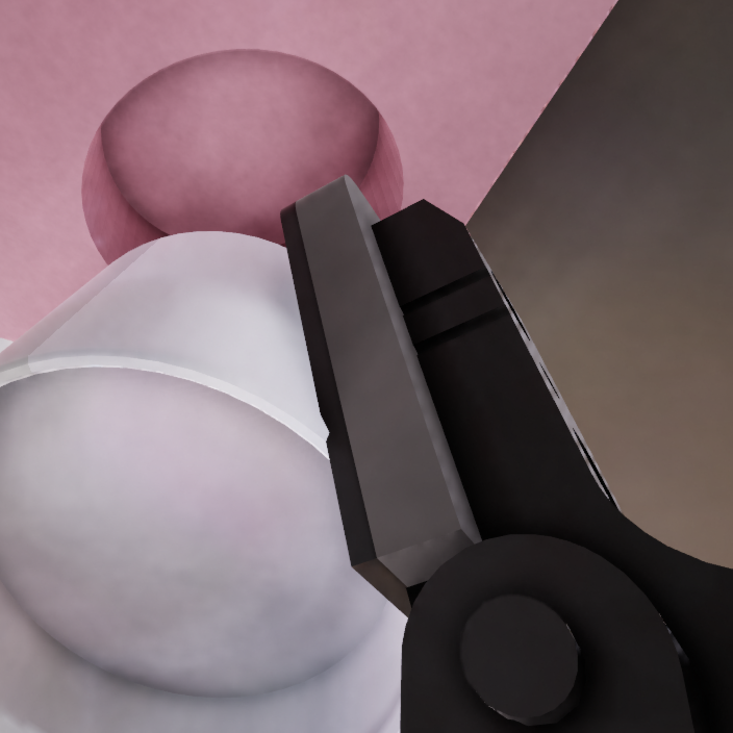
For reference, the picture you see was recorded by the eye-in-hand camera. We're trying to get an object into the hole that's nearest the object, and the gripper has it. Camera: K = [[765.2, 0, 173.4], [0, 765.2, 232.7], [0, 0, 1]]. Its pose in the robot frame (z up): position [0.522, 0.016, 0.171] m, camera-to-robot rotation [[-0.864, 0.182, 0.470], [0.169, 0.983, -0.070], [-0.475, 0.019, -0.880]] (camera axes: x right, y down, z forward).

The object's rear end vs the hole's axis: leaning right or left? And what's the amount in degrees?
left, 10 degrees

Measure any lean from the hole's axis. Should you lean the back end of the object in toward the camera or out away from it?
away

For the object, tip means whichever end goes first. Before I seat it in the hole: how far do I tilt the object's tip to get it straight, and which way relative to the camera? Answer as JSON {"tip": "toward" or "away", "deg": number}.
{"tip": "toward", "deg": 16}

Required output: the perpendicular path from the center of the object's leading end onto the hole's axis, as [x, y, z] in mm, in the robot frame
[-4.9, -4.4, 2.0]
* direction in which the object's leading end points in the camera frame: [0.24, -0.30, 0.92]
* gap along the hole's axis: 31 mm

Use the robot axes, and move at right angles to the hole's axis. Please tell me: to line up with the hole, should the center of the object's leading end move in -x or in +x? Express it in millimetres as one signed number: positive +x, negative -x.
-5
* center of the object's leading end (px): [219, 386]
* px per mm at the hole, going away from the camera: 5.7

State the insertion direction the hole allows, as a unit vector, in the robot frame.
[0.24, -0.60, -0.76]
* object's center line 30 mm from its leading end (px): [155, 563]

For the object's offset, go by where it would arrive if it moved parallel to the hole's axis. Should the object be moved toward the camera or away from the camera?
toward the camera

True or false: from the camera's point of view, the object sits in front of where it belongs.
False
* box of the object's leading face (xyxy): [65, 228, 391, 526]
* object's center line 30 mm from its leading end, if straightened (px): [217, 636]
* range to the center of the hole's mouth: 11.4 cm
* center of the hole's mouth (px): [239, 203]
